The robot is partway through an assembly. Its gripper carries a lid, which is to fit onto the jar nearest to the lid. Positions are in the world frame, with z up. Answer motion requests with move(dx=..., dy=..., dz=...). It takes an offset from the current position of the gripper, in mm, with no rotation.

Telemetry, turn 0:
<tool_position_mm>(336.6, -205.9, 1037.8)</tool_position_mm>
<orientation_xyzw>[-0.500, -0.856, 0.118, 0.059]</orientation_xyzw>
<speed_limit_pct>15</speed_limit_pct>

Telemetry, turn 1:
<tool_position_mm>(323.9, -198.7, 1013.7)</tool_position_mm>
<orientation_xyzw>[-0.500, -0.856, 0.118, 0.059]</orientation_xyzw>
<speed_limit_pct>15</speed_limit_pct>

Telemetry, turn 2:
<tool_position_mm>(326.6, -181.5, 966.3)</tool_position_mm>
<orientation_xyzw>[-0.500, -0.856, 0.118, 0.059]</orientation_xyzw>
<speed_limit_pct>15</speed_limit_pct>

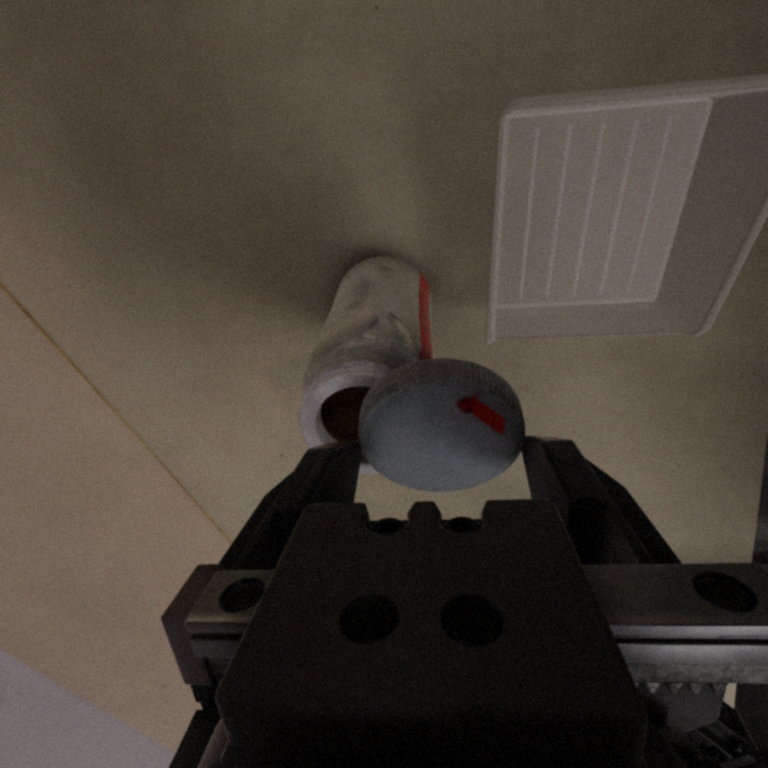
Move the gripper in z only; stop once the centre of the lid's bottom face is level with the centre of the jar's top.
move(dx=0.0, dy=0.0, dz=-3.5)

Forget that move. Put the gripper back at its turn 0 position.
move(dx=10.0, dy=-24.4, dz=71.5)

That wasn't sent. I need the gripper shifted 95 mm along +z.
move(dx=0.0, dy=0.0, dz=95.0)
